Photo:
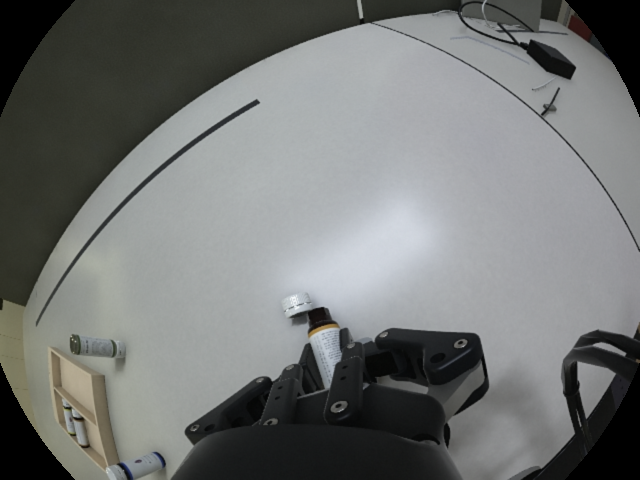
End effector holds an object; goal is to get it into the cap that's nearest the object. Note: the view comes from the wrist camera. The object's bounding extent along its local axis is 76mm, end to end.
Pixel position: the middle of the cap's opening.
(300, 314)
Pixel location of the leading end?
(317, 312)
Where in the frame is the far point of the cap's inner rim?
(301, 315)
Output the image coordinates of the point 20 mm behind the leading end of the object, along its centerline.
(325, 335)
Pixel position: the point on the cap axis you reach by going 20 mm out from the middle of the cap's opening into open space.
(308, 338)
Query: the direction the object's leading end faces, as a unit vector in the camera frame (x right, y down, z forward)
[-0.30, -0.69, 0.66]
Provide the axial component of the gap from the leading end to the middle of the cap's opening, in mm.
4
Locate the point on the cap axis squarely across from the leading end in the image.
(301, 318)
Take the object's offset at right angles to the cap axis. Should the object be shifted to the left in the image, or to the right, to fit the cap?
It should be shifted to the left.
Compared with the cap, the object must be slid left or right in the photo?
Left
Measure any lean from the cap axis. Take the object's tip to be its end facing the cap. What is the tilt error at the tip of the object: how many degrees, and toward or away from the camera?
17° away from the camera
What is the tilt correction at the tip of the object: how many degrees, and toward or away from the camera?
17° toward the camera
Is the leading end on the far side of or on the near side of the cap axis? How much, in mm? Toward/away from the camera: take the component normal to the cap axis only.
Can't tell exactly from this view: probably between 16 mm to the near side and 4 mm to the far side. A closer look or another angle would help.
